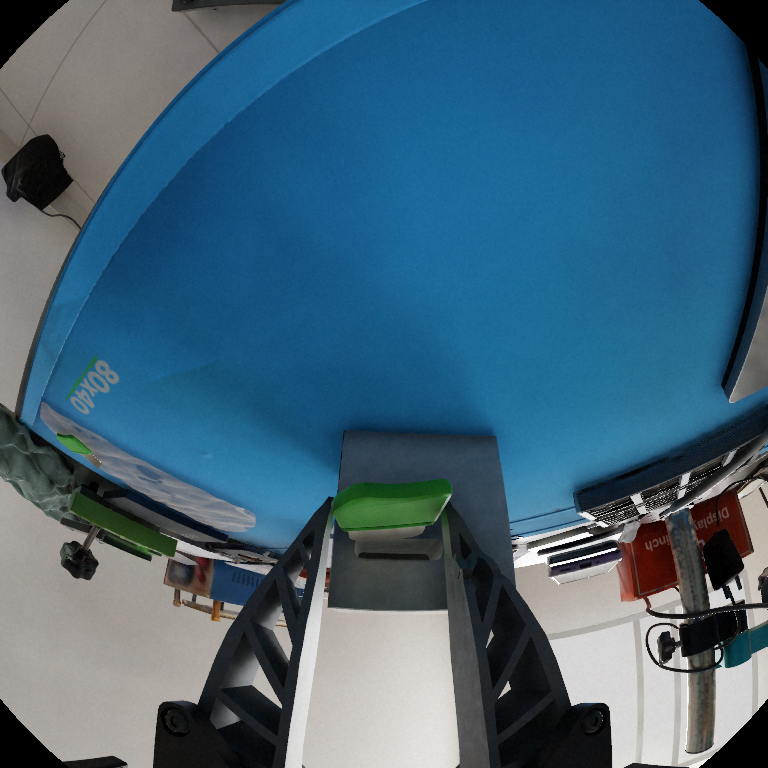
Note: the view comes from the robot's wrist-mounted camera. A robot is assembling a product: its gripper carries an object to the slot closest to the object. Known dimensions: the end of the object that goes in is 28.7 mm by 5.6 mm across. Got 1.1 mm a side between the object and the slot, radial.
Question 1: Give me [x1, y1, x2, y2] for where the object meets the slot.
[290, 370, 510, 590]
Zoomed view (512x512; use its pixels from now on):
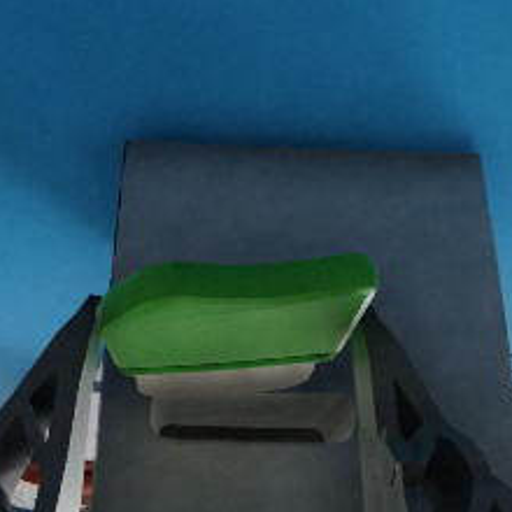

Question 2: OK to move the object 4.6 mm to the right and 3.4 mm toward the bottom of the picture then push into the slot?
Not yet. Turn the object 6 deg clockwise, as seen from its tail end. Then make that move, and guide it straight in.
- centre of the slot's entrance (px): [254, 416]
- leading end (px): [223, 394]
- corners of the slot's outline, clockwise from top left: [152, 387], [354, 392], [356, 441], [149, 437]
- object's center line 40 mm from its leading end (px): [232, 304]
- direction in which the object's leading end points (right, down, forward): [-0.02, 0.64, 0.77]

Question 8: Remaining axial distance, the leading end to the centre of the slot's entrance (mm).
Can't tell exactly from nearly end-on: about 0 to 7 mm. A look from the side would help.
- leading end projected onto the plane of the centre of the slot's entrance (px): [223, 395]
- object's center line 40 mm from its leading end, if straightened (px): [243, 306]
